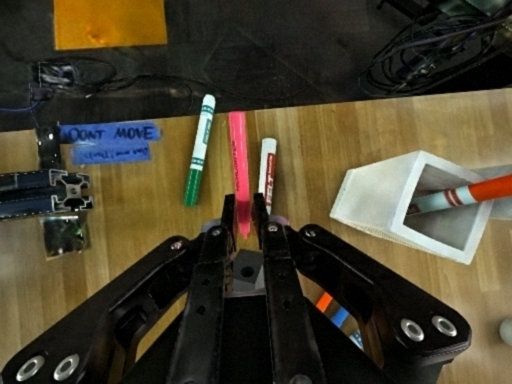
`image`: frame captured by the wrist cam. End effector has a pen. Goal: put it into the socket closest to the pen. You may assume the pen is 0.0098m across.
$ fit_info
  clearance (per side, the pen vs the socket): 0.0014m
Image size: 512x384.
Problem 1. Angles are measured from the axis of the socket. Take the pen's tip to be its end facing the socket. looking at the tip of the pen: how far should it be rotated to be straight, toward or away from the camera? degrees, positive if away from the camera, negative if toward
-8.9°
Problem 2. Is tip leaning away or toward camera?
away
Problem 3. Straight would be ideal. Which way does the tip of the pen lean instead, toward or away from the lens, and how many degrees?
Away from the lens, 8.9°
